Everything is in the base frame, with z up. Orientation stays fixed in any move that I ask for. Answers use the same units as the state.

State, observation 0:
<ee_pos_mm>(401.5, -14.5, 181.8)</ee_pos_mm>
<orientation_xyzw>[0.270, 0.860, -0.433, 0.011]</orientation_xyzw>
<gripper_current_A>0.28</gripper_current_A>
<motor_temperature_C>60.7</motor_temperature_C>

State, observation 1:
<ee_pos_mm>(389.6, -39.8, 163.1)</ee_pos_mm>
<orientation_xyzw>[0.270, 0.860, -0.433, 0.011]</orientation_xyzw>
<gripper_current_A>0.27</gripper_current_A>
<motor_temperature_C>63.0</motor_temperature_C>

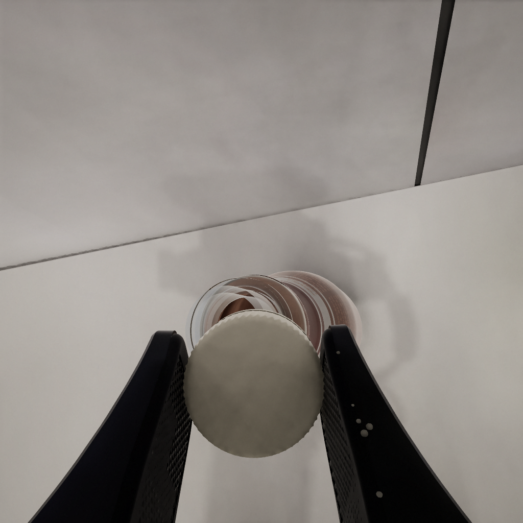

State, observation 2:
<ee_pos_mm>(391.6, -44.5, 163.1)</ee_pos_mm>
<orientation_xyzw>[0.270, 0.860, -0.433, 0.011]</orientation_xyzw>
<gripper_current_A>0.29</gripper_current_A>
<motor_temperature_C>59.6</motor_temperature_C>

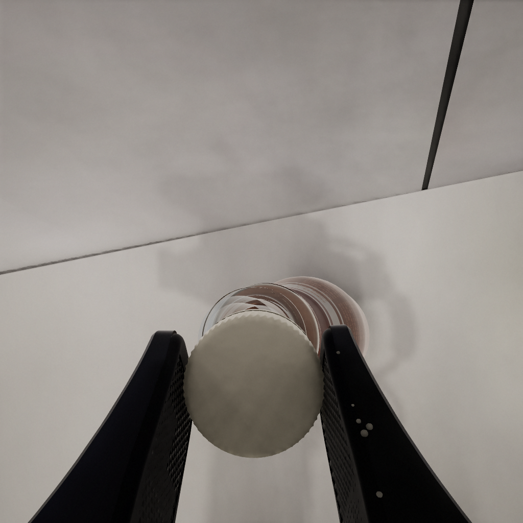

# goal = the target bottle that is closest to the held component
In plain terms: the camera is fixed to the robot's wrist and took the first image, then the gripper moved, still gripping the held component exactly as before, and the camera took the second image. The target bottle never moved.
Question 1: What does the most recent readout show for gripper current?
0.29 A
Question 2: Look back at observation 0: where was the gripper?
(401.5, -14.5, 181.8)
